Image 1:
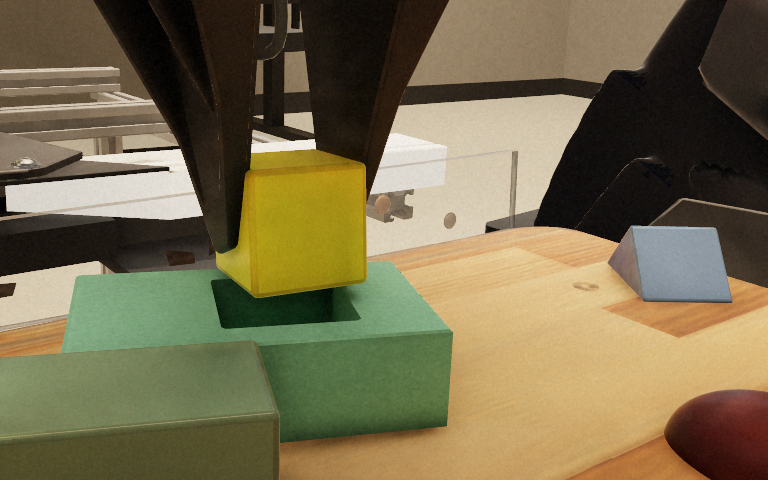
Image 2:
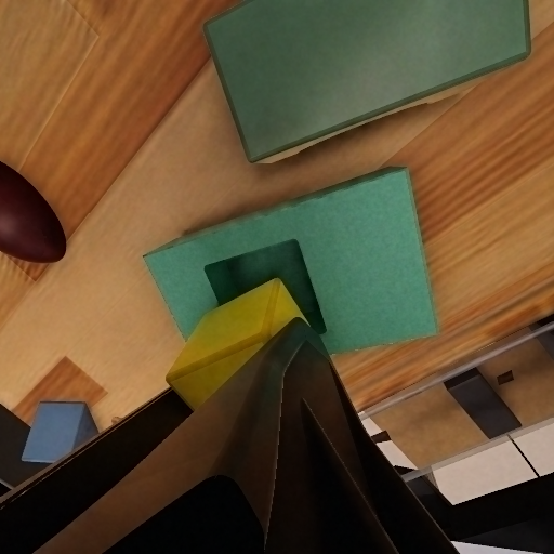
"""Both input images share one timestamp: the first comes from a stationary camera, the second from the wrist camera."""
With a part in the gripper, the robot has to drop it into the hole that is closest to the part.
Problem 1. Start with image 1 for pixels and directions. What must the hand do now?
Tilt the part's rear end 2.1° to the right and 3.7° nearer to the camera, pivoting on its leading end. Twist it 11.6° clockwise, as seen from its rear end. Shift the part 1.8 mm to the left and 10.1 mm nearer to the camera. Then slide it straight in.
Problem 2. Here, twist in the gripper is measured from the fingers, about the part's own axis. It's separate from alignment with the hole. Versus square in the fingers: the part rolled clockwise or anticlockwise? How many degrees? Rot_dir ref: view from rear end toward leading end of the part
Clockwise, 2.6°
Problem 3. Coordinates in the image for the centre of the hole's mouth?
(282, 298)
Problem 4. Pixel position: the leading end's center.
(289, 276)
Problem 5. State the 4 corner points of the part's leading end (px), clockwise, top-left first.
(215, 269), (320, 256), (368, 283), (253, 300)
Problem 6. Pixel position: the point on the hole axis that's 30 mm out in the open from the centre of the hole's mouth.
(282, 173)
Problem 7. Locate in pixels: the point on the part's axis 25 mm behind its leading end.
(286, 175)
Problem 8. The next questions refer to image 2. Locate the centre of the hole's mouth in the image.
(265, 299)
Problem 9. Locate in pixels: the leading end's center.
(265, 331)
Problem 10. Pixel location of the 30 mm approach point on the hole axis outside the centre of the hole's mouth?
(240, 358)
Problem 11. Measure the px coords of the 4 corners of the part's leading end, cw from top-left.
(202, 313), (279, 274), (327, 349), (253, 378)
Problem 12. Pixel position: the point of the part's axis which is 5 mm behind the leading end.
(262, 341)
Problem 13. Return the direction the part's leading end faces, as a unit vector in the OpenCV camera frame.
[0.10, -0.41, 0.90]
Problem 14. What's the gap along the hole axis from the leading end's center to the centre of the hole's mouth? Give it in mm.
2.0 mm
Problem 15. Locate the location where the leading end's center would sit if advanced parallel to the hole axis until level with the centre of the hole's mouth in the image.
(266, 328)
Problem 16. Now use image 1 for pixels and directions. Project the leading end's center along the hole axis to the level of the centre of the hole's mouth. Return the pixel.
(289, 284)
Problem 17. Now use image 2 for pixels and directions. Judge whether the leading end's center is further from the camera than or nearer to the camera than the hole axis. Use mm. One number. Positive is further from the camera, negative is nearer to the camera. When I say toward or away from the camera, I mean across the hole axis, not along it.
9.7
